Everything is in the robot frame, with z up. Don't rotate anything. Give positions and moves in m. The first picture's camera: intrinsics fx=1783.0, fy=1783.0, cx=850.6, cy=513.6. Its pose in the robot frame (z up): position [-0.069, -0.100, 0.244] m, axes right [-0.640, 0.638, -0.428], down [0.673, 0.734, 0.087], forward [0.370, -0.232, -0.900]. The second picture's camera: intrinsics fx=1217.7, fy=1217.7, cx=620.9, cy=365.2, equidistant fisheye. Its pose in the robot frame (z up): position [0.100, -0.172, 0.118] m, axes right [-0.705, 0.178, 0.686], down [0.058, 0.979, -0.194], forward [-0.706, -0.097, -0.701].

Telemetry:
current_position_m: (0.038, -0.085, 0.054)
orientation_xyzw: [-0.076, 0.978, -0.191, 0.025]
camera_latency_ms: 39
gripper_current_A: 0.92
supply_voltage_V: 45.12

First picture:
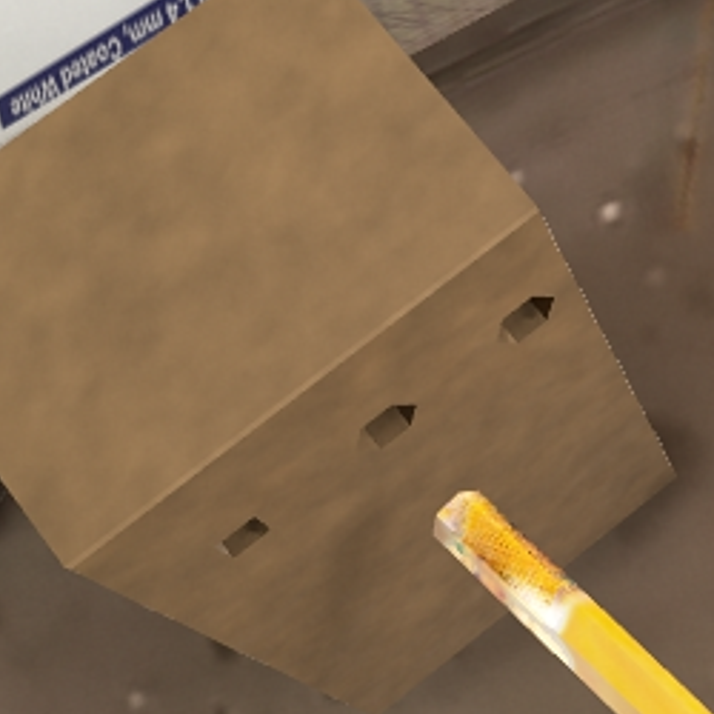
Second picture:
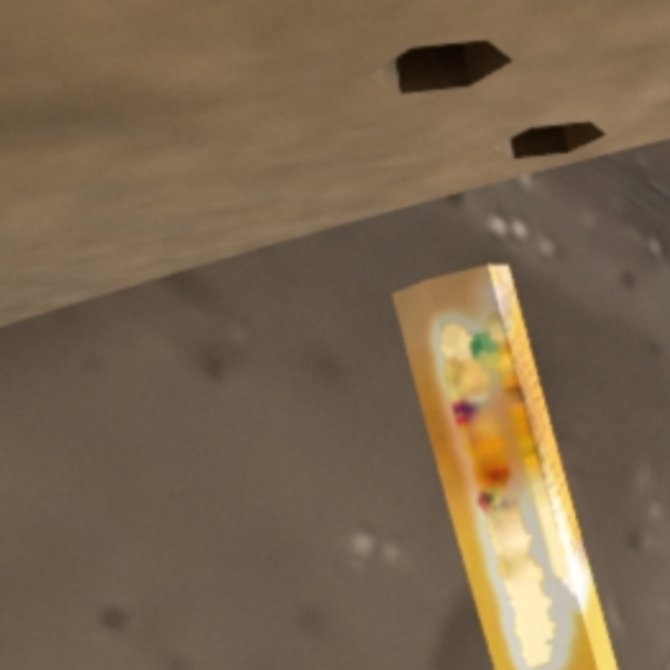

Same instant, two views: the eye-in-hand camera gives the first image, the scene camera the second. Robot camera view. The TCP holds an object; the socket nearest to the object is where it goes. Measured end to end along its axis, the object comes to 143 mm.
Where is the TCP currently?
(0.038, -0.085, 0.054)
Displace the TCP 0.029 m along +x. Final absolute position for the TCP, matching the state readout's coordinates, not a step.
(0.067, -0.085, 0.054)
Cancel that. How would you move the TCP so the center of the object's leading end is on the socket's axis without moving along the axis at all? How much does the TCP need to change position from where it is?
(-0.001, 0.000, 0.002)
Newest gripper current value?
0.92 A
